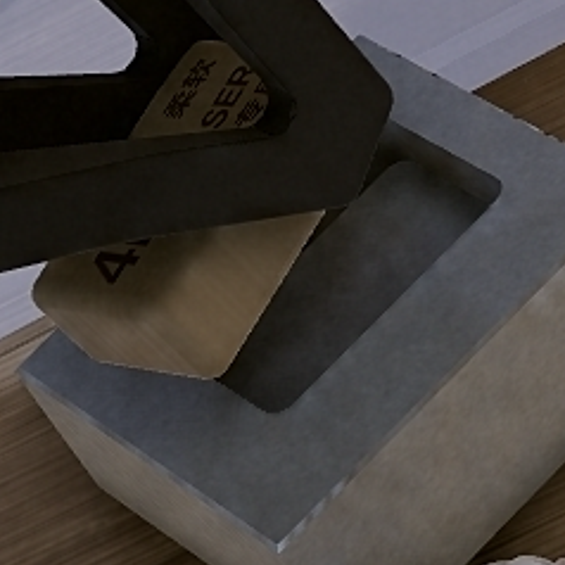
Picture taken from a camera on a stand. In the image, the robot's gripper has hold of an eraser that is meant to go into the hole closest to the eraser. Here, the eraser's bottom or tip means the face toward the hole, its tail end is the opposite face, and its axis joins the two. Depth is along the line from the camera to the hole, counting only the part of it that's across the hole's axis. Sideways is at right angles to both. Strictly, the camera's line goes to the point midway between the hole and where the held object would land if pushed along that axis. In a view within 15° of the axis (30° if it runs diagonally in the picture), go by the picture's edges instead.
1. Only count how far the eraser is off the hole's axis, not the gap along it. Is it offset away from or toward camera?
Toward
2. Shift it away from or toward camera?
Away
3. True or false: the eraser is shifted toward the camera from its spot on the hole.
True
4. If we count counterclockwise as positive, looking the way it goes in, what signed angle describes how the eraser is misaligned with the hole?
13°
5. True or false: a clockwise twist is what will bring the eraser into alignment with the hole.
True
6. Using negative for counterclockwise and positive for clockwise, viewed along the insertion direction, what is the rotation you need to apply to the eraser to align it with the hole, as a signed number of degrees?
+13°
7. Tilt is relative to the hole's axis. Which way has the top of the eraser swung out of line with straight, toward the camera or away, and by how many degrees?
Away from the camera, 8°
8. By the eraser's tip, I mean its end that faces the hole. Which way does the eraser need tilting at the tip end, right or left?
Left
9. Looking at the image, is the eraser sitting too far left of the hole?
Yes
